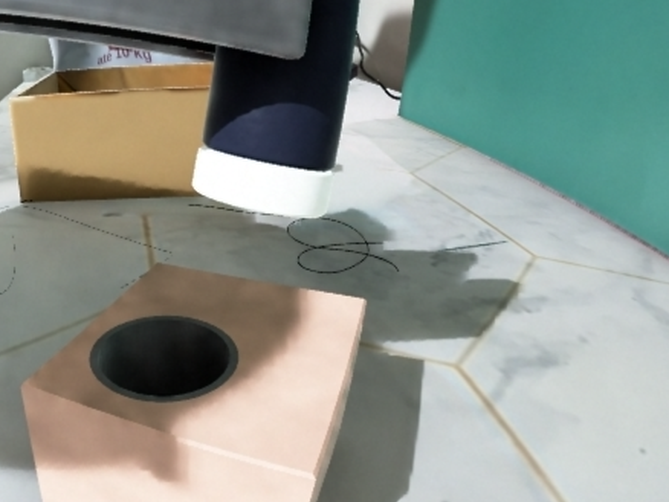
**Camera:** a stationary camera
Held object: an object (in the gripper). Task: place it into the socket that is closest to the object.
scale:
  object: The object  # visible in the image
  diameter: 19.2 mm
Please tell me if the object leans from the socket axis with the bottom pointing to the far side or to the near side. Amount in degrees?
near side, 9 deg

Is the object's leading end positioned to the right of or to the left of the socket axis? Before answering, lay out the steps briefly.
Bottom at (259, 200), socket at (163, 354)
Gap along the axis ≈ 24.7 mm
Pushed straight in, it lands at (250, 347)
Its miss has a component of 86.4 px right
Scale that way ≈ 6.31 px/mm
Offset = 86.4 / 6.31 = 13.7 mm
=> right

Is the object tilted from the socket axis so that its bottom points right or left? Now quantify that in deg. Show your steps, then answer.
Bottom at (259, 200)
10 mm back along its center line: (272, 129)
If it were straight, that would be at (260, 129)
The difference has a component of 13.1 px right
At about 7.22 px/mm, that's 13.1 / 7.22 = 1.8 mm
Its upper end leans asin(1.8 / 10) = 10° that way, so its bottom points left
=> left, 10 deg

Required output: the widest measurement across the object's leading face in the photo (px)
136 px

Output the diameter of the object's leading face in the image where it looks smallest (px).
21 px

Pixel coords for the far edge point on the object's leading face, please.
(252, 189)

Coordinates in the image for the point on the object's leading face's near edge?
(268, 214)

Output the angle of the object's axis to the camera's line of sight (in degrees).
81 deg
